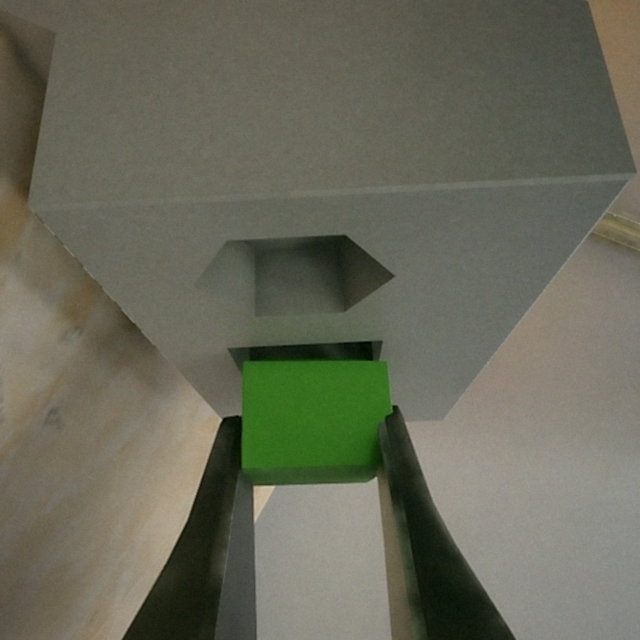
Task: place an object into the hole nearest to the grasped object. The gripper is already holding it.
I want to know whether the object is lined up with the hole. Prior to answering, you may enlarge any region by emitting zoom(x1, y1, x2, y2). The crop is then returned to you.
zoom(140, 220, 430, 510)
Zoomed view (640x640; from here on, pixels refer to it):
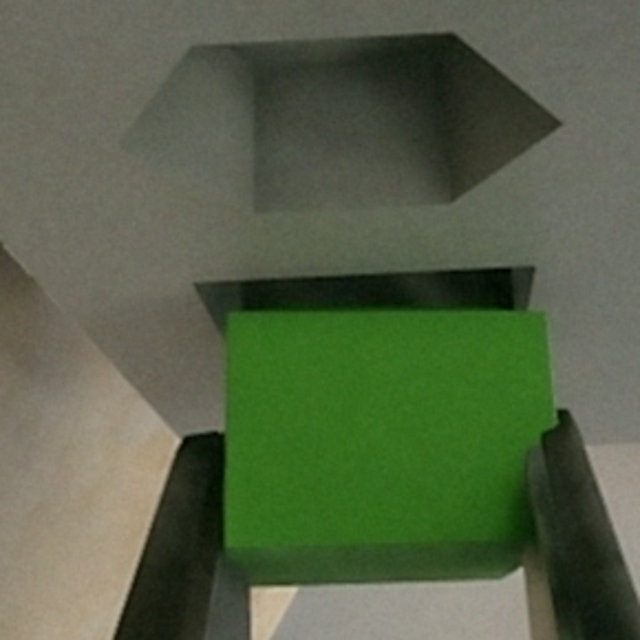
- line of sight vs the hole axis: 73 degrees
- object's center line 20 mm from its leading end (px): (379, 528)
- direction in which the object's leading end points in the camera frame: [-0.04, -0.93, 0.38]
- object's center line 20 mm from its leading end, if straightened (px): (378, 529)
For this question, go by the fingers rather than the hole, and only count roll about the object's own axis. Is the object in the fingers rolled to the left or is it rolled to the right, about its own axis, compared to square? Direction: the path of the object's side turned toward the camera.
right
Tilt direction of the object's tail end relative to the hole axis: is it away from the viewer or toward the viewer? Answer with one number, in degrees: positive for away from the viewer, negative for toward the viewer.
-1
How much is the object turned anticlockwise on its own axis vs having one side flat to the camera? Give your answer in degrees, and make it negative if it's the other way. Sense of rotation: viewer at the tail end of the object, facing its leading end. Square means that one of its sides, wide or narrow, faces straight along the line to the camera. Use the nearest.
-6
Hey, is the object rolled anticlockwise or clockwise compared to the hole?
clockwise
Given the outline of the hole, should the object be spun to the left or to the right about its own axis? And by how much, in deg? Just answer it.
left, 9 degrees
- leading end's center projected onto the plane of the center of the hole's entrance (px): (371, 328)
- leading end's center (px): (372, 342)
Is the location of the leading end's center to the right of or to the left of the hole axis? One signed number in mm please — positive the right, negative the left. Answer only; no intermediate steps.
0
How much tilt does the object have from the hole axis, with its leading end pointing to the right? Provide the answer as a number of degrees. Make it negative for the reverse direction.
0
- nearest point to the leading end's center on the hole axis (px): (372, 338)
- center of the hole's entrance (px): (372, 324)
